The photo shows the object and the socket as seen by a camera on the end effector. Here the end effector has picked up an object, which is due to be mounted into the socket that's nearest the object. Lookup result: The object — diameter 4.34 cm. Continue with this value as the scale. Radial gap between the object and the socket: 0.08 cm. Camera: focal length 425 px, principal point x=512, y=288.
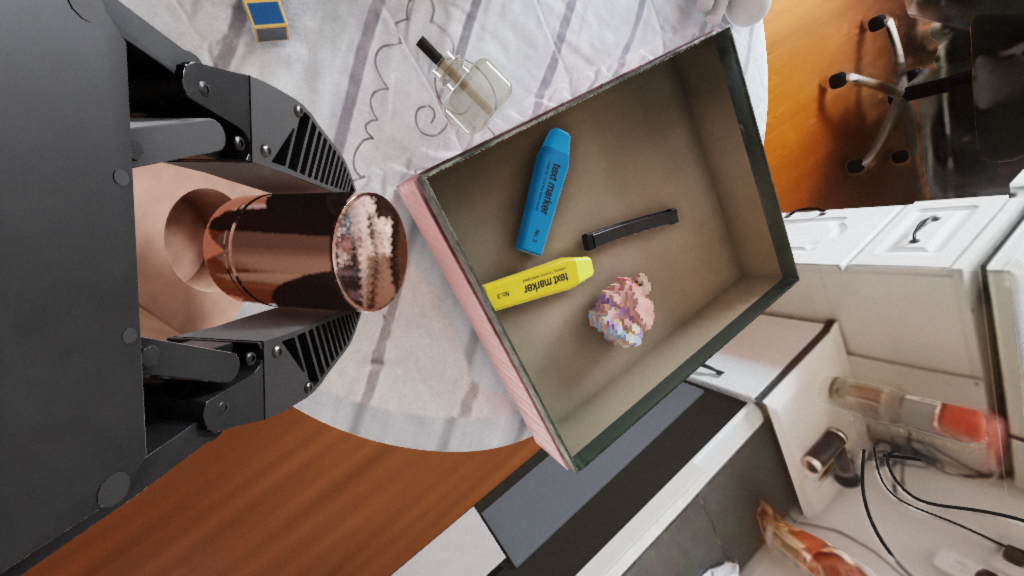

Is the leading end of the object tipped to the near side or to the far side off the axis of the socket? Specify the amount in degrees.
11° to the far side
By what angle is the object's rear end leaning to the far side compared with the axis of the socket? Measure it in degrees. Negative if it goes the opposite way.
-11
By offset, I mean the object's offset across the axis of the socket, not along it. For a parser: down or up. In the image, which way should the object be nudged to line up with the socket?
up
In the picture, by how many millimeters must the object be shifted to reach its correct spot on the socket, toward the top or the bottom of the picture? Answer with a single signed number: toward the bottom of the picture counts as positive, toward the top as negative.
-3.3 mm
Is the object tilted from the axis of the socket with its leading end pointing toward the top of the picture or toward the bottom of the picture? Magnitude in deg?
1° down
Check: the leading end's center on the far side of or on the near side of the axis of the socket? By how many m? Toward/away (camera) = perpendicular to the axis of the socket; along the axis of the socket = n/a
0.0139 m to the near side
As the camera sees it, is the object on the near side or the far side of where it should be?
the near side
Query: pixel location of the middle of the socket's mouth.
x=212, y=240
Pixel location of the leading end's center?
x=255, y=250
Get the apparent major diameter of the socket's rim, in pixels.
104
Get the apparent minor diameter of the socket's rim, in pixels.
86
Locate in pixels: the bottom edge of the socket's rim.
x=212, y=291
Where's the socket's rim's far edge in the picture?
x=250, y=242
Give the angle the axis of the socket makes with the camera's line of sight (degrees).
47
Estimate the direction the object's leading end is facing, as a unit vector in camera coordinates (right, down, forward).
[-0.95, -0.04, 0.32]
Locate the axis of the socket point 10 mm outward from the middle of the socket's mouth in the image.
x=232, y=241
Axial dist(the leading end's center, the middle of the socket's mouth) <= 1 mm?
no
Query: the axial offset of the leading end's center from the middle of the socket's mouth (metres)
0.0320
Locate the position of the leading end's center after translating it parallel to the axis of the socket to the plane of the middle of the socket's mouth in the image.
x=184, y=247
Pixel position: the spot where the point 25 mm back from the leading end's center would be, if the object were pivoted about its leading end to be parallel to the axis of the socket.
x=313, y=252
